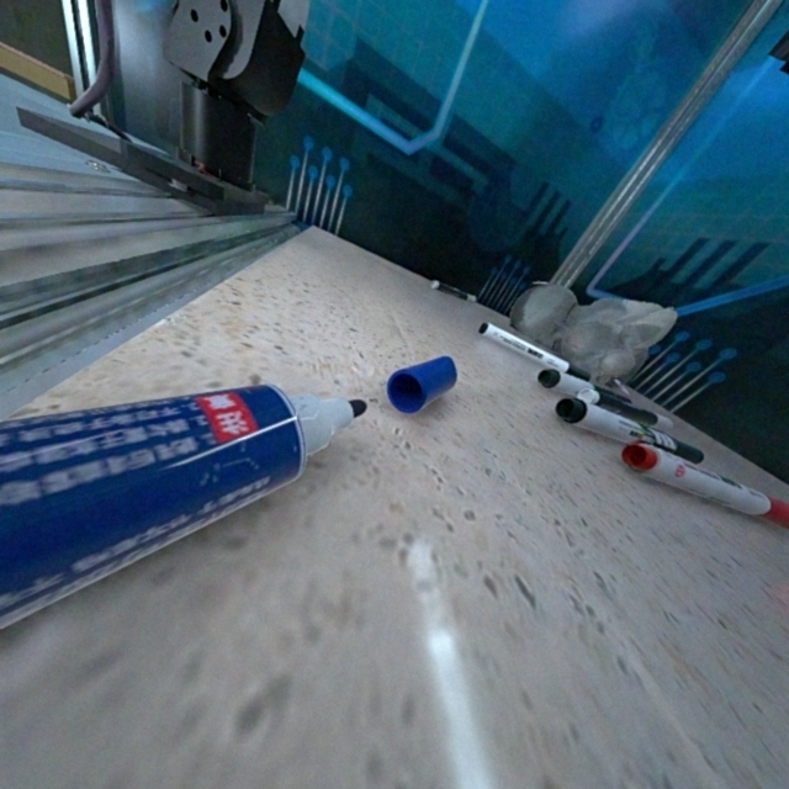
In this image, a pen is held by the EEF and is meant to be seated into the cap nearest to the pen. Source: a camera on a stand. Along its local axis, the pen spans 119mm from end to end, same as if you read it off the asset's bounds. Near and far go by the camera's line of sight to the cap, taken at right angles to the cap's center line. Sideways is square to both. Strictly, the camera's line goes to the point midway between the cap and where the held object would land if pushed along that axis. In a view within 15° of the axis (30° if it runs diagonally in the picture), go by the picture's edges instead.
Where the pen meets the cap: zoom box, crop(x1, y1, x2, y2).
crop(210, 280, 490, 560)
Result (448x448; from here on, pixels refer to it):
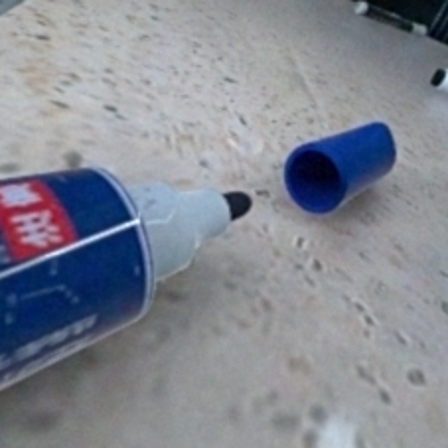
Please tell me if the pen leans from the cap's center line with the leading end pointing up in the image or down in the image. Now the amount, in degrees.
Down, 5°
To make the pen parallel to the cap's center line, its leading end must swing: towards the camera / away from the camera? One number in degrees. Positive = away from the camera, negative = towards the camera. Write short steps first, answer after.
If it were straight, the pen would be seen about 42° from end-on
It's seen about 46° from end-on
Its tail end leans 46 - 42 = 4° away from the camera, so its leading end points towards the camera
Answer: 4
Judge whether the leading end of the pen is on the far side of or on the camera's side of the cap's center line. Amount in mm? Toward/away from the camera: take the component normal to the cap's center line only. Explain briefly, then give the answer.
Leading end at (249, 200), cap at (313, 179)
Gap along the axis ≈ 22.7 mm
Pushed straight in, it lands at (316, 171)
Its miss has a component of 6.2 px towards the camera
Scale that way ≈ 4.04 px/mm
Offset = 6.2 / 4.04 = 1.5 mm
Answer: Camera's side, 1.5 mm
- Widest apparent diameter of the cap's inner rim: 59 px
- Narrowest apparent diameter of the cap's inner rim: 50 px
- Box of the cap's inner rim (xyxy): [288, 150, 340, 207]
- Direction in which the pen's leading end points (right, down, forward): [0.59, -0.18, 0.78]
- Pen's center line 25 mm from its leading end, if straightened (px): (109, 261)
